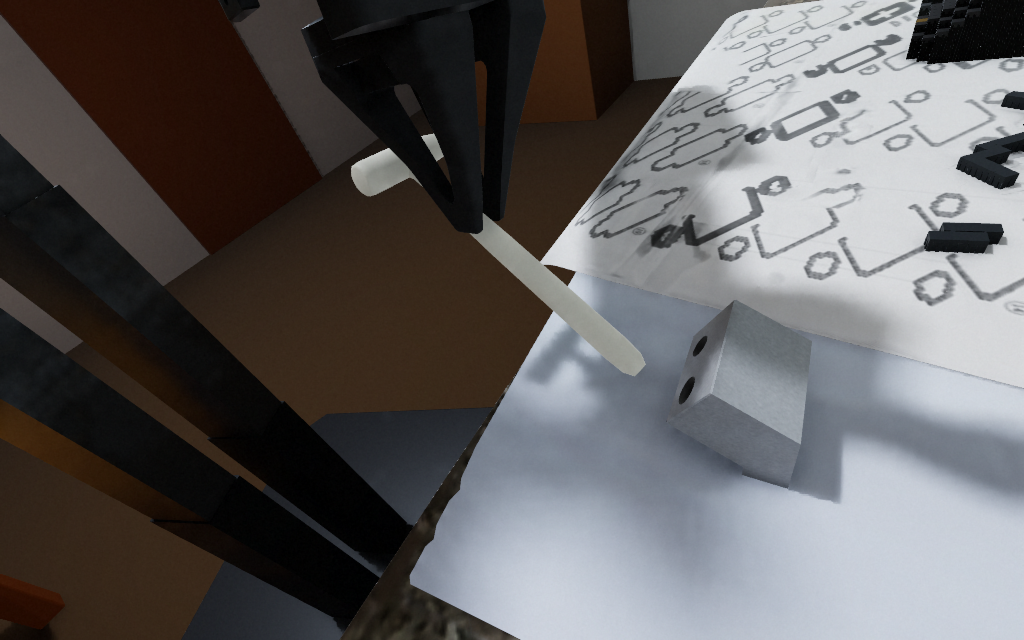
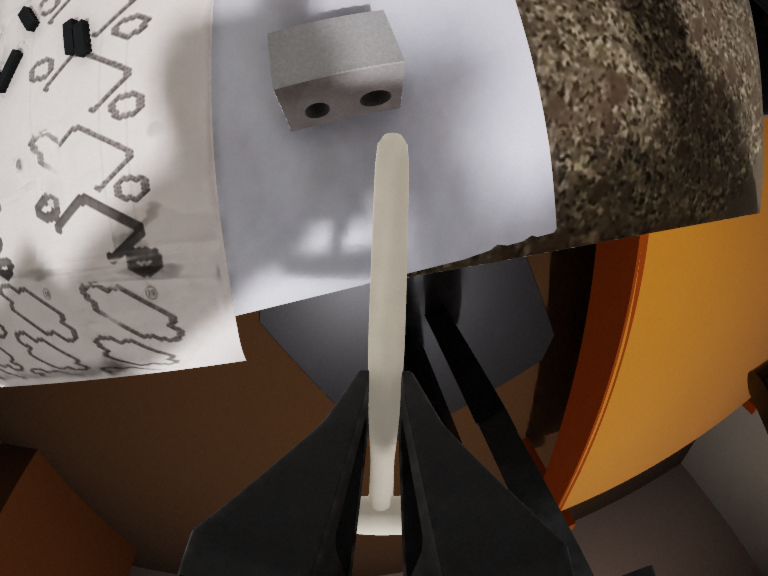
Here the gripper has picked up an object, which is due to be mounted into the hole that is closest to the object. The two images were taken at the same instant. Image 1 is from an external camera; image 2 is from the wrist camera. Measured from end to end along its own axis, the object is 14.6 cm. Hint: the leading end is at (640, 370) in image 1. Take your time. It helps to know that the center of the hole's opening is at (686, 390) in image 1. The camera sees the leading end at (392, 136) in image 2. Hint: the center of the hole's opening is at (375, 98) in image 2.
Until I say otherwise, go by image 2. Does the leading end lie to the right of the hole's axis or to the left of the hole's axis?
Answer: right

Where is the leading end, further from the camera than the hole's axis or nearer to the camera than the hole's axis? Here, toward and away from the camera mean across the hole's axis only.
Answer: further

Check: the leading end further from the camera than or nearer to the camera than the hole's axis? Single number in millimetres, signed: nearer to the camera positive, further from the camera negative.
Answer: -1

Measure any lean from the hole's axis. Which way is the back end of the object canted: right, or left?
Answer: It's canted left.

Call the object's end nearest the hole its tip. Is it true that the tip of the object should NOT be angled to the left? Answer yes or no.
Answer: no

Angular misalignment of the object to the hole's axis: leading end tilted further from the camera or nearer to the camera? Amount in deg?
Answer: further, 3°

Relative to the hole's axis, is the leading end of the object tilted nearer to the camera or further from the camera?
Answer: further
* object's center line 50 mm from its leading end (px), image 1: (546, 286)
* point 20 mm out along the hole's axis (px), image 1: (640, 364)
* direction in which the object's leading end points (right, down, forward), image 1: [0.71, 0.67, -0.22]
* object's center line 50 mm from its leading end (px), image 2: (389, 265)
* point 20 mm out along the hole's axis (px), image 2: (387, 138)
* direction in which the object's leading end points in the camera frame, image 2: [0.03, -0.99, 0.13]
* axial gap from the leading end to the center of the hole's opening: 19 mm
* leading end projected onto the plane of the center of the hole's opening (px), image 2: (381, 98)
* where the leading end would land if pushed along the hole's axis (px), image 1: (684, 395)
